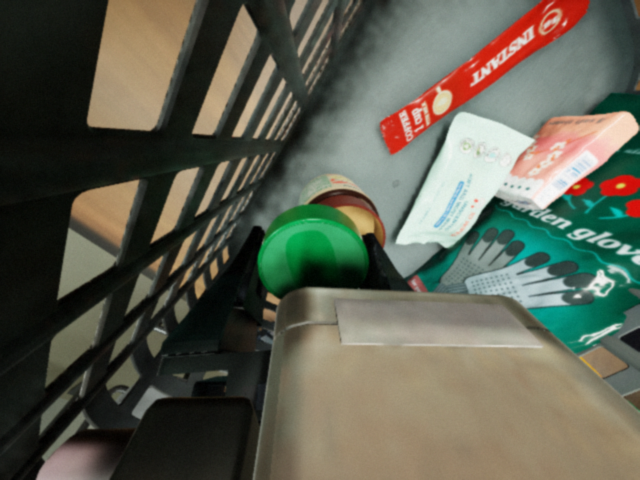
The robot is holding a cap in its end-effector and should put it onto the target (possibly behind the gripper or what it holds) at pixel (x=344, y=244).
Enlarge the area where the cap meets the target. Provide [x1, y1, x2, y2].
[180, 100, 410, 330]
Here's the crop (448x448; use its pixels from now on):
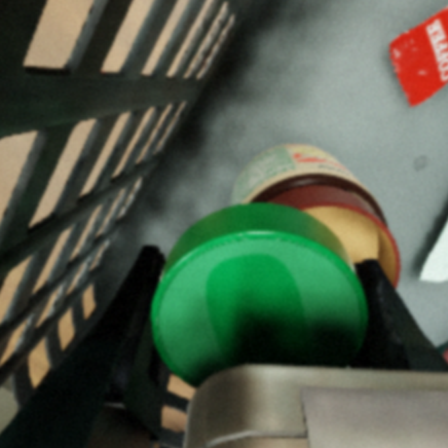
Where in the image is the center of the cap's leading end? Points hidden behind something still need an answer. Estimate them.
(259,293)
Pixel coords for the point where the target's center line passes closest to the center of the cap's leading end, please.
(321,284)
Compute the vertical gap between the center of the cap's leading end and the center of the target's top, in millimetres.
2.8
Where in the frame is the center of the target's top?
(319,280)
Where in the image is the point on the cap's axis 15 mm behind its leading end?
(260,319)
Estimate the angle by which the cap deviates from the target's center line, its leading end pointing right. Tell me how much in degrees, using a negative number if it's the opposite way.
2
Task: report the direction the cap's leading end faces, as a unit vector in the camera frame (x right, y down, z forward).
[-0.05, -0.50, 0.86]
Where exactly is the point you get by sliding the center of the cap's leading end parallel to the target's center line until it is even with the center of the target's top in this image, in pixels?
(259,289)
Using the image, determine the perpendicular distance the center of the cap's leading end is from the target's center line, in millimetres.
21.9
